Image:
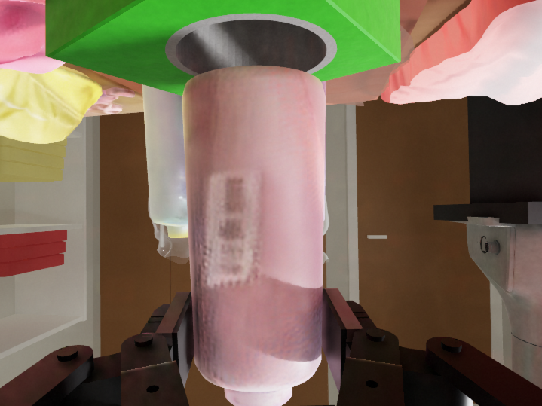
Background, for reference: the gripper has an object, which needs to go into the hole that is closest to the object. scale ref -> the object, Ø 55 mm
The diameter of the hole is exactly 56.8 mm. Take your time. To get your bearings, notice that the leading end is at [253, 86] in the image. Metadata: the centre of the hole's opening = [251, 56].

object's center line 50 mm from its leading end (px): [255, 214]
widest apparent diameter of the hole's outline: 151 px
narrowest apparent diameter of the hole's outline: 62 px
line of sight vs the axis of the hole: 68°
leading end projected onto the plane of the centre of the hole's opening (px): [253, 59]
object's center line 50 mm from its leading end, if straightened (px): [255, 214]

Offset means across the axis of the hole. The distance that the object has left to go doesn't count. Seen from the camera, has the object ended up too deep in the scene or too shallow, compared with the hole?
Too deep

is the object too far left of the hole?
no

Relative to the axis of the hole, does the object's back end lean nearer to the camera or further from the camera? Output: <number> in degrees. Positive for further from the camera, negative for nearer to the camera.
0
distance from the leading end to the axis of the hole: 3.1 mm
